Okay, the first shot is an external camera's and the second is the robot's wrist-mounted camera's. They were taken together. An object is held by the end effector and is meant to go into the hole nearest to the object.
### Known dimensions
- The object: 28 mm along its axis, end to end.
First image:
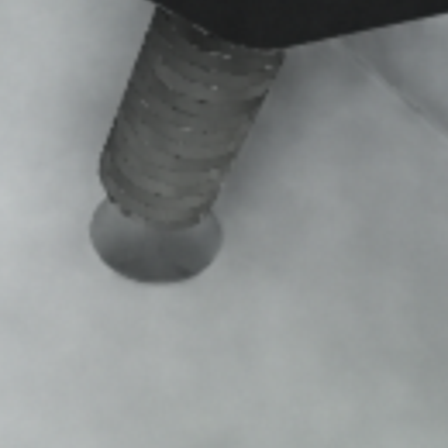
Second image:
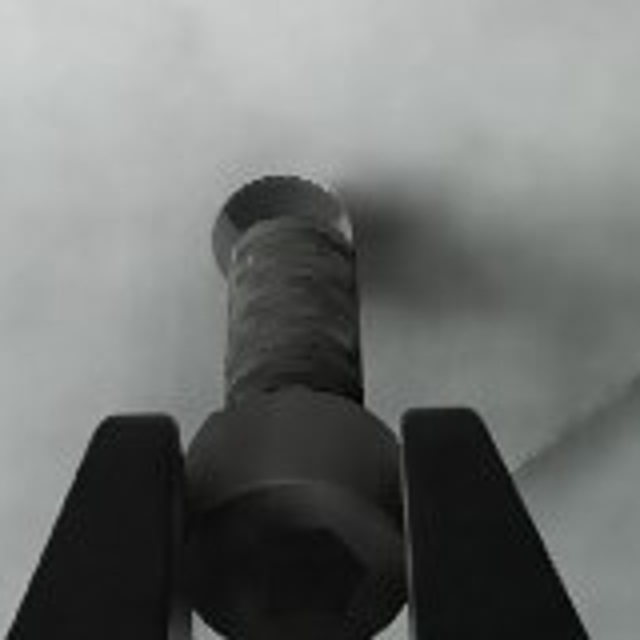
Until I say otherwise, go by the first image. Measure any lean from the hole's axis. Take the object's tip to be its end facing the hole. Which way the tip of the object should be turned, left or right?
It should be turned to the right.
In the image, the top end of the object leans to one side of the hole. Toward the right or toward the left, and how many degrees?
Toward the right, 12°
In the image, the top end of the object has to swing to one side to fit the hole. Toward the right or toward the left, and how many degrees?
Toward the left, 12°
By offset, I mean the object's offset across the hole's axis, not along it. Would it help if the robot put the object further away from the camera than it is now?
No
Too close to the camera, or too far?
Too far.
